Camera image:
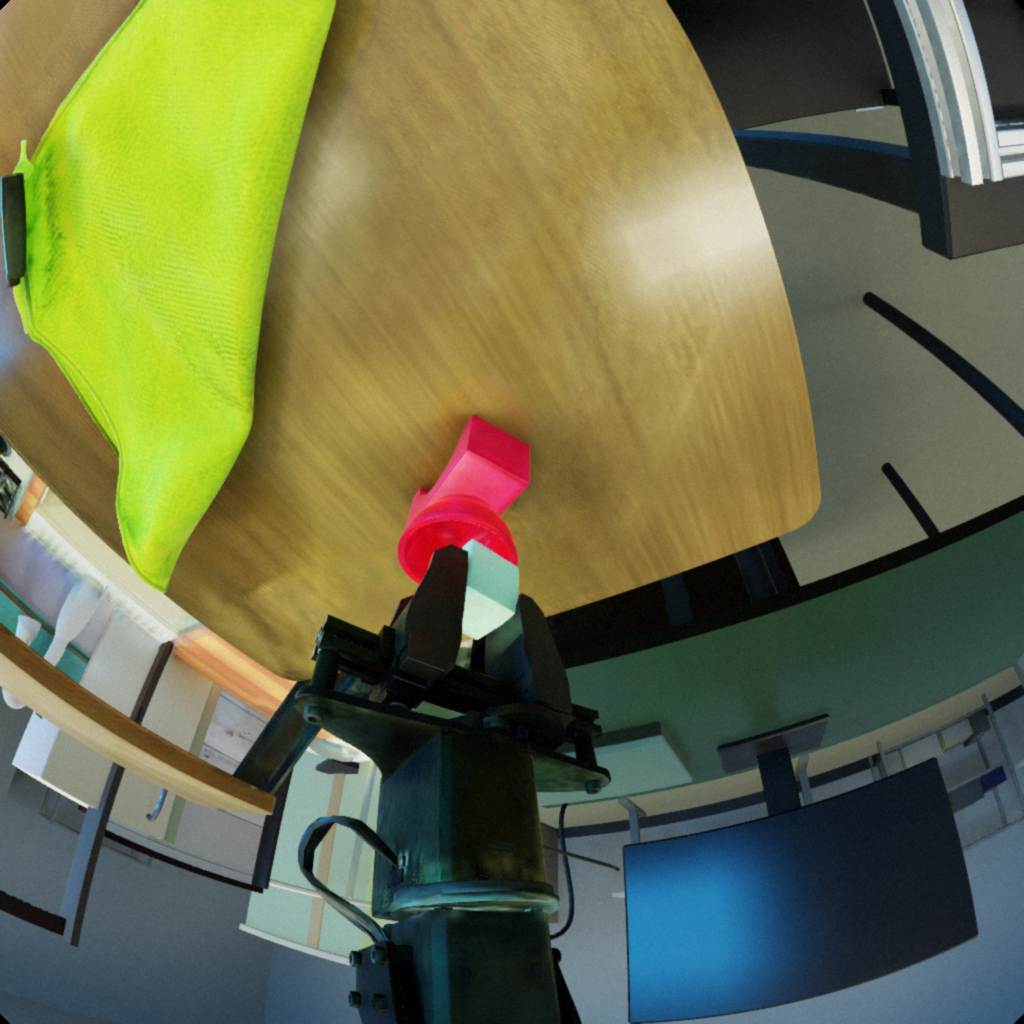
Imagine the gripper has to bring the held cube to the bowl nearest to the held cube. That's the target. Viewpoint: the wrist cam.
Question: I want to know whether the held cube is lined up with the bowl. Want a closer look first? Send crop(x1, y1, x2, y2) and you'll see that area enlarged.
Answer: crop(380, 430, 630, 680)
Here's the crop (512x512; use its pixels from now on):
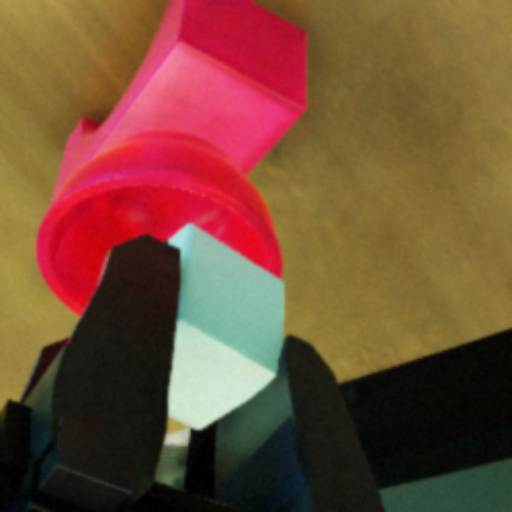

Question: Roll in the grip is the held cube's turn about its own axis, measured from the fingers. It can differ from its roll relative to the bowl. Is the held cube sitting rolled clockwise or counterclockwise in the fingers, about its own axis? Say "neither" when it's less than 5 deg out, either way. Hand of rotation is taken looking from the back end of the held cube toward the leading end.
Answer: clockwise

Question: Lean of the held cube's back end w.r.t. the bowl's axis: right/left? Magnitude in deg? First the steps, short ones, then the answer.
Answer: Leading end at [198, 281]
20 mm back along its center line: [190, 366]
If it were straight, that would be at [190, 367]
The difference has a component of 0.1 px left
At about 5.73 px/mm, that's 0.1 / 5.73 = 0.0 mm
Its back end leans asin(0.0 / 20) = 0° that way
Answer: 0 deg

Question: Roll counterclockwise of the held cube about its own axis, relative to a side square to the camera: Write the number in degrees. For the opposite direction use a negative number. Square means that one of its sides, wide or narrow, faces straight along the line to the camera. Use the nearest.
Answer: -35

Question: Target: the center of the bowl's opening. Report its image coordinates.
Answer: [157, 267]

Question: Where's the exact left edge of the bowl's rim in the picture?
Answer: [47, 253]

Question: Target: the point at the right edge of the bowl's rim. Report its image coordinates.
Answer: [268, 280]

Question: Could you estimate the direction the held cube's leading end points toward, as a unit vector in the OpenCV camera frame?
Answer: [0.02, -0.66, 0.75]

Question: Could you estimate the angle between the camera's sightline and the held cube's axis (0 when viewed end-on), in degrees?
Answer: 48 deg

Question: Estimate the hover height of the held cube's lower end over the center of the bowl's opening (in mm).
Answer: 2.5 mm

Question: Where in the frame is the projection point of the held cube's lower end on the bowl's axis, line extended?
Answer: [156, 277]

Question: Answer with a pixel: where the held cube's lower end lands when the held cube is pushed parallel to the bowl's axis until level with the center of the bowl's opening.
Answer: [199, 271]
